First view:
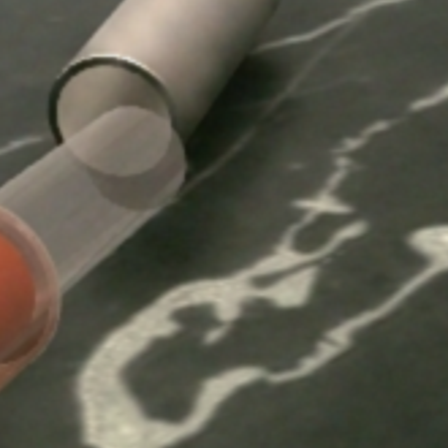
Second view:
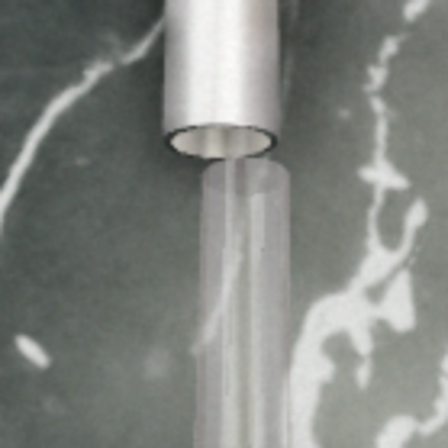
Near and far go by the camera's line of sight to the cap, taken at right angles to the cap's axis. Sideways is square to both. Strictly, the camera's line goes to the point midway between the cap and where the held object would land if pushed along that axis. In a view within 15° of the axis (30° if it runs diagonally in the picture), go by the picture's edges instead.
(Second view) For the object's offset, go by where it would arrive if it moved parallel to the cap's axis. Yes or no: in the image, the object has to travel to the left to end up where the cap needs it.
Yes
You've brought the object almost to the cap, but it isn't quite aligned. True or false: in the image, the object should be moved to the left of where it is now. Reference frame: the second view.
True
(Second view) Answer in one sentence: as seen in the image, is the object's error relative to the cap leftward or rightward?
Its error is rightward.
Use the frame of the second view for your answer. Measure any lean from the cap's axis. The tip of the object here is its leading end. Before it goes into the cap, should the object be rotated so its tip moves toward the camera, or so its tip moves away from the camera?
It should be rotated so its tip moves toward the camera.
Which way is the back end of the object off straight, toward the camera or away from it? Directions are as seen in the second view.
Toward the camera, by 10°.
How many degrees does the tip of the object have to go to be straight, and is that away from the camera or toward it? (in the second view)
10°, toward the camera
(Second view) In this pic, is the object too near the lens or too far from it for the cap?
Too far
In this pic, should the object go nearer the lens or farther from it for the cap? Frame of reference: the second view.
Nearer
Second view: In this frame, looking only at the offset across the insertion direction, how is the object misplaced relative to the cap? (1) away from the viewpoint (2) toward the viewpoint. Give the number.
1
